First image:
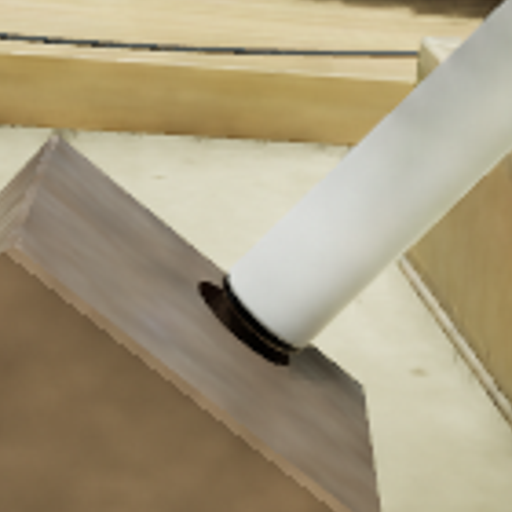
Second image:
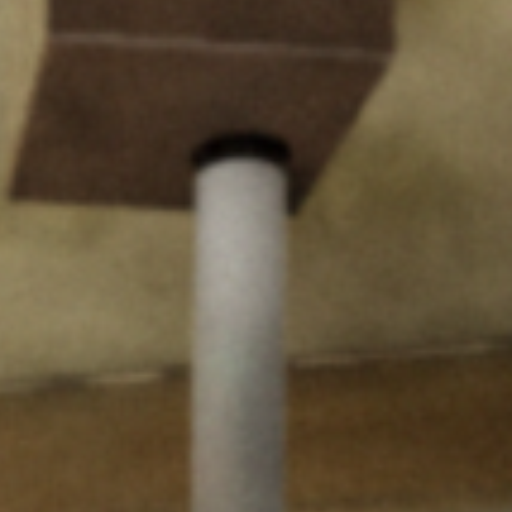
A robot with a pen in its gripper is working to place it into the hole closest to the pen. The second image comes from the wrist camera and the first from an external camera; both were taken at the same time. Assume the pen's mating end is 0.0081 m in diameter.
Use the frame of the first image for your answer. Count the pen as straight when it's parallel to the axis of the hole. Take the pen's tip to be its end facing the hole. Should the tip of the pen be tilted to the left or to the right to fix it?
The tip should be tilted to the right.
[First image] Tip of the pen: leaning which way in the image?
Left
